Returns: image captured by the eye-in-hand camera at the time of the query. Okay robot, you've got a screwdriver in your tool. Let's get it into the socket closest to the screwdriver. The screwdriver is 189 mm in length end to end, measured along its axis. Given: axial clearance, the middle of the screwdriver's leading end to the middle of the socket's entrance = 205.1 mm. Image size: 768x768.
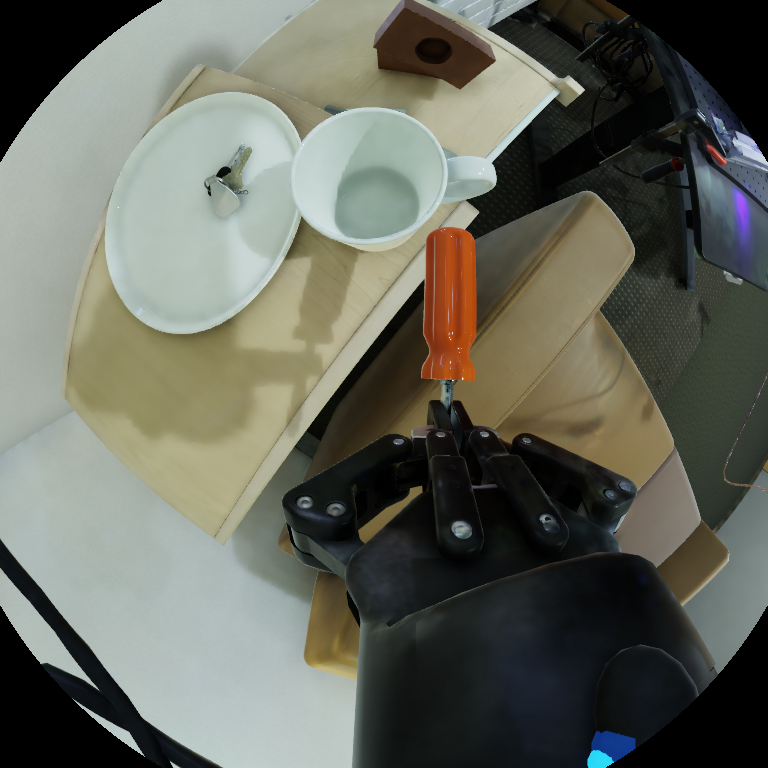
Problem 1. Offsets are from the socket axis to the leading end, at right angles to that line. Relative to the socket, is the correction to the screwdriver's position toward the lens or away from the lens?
Toward the lens

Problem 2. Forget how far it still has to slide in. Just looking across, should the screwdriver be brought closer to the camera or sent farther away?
closer

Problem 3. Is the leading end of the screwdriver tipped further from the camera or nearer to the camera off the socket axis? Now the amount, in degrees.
0°

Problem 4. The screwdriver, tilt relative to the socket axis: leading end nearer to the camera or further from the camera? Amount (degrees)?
0°

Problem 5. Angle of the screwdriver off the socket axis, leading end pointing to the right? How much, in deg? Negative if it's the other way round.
0
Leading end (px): (450, 234)
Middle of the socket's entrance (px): (433, 51)
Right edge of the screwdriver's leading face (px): (471, 235)
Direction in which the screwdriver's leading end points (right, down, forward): [0.05, -1.00, -0.02]
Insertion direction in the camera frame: [0.04, -1.00, -0.01]
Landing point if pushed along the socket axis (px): (437, 58)
